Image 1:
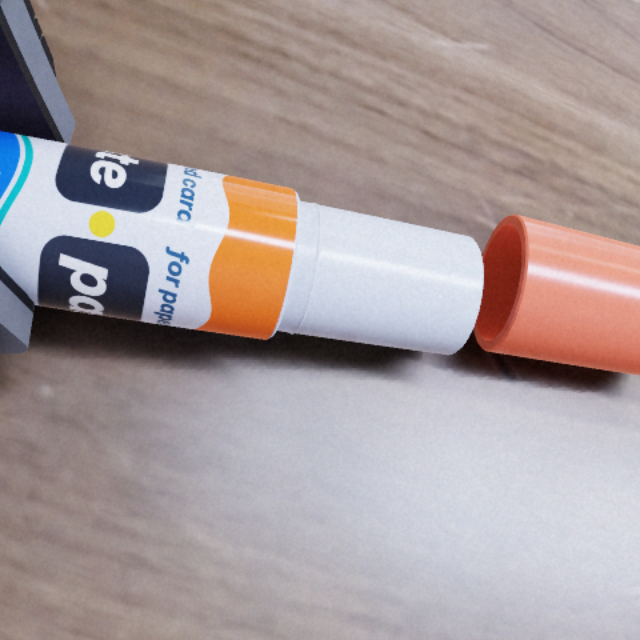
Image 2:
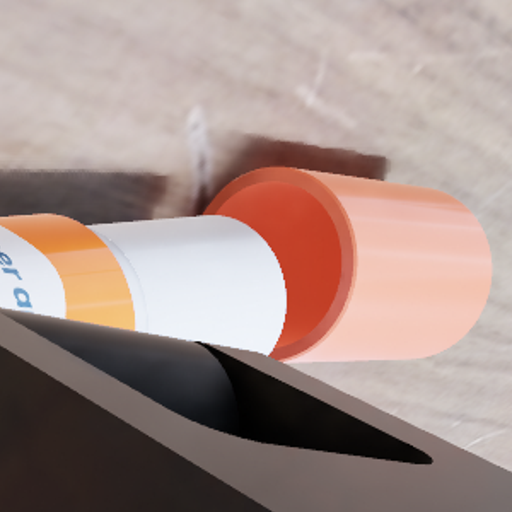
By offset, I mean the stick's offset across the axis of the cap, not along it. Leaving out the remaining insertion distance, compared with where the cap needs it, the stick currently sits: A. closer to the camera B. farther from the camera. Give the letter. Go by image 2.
B
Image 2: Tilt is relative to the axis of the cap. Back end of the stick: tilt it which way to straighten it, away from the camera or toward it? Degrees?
Away from the camera, 2°
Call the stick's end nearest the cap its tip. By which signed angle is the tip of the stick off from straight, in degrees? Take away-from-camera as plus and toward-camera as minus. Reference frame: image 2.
+2°
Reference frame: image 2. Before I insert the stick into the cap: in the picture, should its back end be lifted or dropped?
Lifted
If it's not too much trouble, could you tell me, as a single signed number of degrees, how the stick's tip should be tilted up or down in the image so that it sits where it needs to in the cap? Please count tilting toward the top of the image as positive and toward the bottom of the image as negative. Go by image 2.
-6°
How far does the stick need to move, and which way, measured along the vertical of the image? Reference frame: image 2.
4.4 mm toward the top
